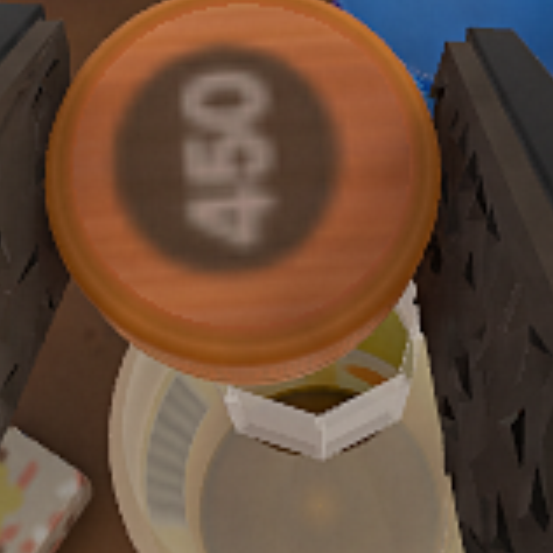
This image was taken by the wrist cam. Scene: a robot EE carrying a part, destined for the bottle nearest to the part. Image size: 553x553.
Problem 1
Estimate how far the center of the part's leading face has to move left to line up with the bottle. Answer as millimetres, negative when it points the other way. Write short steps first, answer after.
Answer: Lower end at [249, 212], bottle at [309, 302]
Gap along the axis ≈ 14.4 mm
Pushed straight on, it lands at [258, 268]
Its miss has a component of 46.6 px left
Scale that way ≈ 9.31 px/mm
Offset = 46.6 / 9.31 = 5.0 mm
Answer: -5.0
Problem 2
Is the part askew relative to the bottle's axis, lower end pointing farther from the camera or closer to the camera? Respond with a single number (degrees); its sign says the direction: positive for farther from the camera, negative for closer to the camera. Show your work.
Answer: Lower end at [249, 212]
10 mm back along its center line: [245, 186]
If it were straight, that would be at [240, 163]
The difference has a component of 21.6 px closer to the camera
At about 10.39 px/mm, that's 21.6 / 10.39 = 2.1 mm
Its tail end leans asin(2.1 / 10) = 12° that way, so its lower end points farther from the camera
Answer: +12
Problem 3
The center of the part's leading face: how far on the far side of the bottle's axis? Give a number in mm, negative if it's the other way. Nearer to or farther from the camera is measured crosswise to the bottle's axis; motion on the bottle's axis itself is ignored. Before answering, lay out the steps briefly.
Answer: Lower end at [249, 212], bottle at [309, 302]
Gap along the axis ≈ 14.4 mm
Pushed straight on, it lands at [258, 268]
Its miss has a component of 39.4 px farther from the camera
Scale that way ≈ 8.83 px/mm
Offset = 39.4 / 8.83 = 4.5 mm
Answer: +4.5
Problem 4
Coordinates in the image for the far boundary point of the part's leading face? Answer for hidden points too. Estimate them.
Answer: [233, 58]
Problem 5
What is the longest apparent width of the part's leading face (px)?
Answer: 335 px
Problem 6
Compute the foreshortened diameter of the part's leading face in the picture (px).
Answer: 325 px
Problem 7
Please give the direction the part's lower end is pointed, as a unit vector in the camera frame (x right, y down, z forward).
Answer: [0.00, 0.31, 0.95]
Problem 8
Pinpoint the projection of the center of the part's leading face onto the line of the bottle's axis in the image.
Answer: [307, 249]
